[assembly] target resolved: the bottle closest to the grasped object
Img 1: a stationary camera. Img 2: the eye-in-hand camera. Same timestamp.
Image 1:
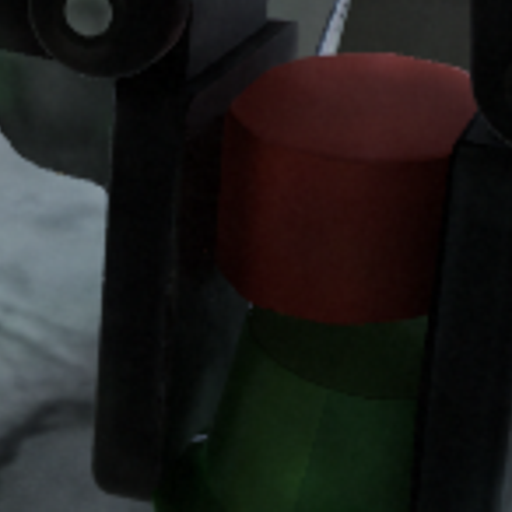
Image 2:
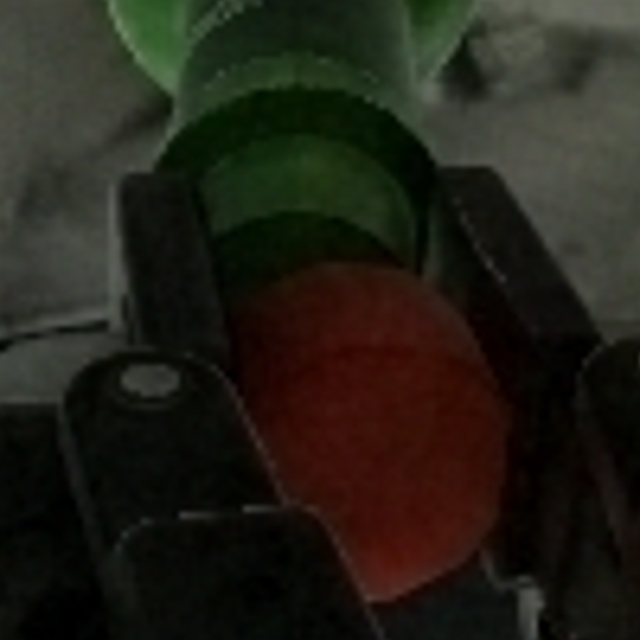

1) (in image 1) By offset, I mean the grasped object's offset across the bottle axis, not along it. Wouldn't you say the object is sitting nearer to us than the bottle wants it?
No
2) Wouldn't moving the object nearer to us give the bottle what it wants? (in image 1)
Yes
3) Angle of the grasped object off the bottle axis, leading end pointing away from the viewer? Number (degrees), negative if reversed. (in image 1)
+4
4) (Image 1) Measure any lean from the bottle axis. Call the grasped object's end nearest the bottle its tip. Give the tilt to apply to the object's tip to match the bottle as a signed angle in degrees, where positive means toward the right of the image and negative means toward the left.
-10°
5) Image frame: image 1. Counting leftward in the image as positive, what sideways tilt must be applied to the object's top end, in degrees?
-10°
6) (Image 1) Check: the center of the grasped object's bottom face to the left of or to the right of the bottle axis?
left
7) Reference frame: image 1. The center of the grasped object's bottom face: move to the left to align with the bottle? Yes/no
no
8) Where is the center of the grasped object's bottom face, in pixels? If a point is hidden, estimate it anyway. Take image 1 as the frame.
[356, 254]
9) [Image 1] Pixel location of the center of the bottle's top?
[367, 331]
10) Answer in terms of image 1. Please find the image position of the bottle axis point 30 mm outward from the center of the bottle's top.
[463, 2]
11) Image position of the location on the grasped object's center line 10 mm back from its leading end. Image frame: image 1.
[364, 148]
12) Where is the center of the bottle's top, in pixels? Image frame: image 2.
[295, 319]
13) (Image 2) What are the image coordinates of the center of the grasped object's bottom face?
[337, 390]
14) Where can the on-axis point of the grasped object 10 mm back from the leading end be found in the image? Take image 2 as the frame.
[359, 451]
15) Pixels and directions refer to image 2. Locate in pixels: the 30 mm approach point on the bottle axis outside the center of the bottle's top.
[291, 550]
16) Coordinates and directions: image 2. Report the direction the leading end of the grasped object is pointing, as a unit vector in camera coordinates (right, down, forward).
[-0.02, -0.38, 0.92]
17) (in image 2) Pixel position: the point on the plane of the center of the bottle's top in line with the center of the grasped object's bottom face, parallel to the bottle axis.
[336, 361]
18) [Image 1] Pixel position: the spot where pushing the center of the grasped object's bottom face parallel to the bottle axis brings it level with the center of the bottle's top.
[343, 298]
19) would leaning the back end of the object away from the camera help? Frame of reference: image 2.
yes
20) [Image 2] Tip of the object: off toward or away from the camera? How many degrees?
Away, 6°
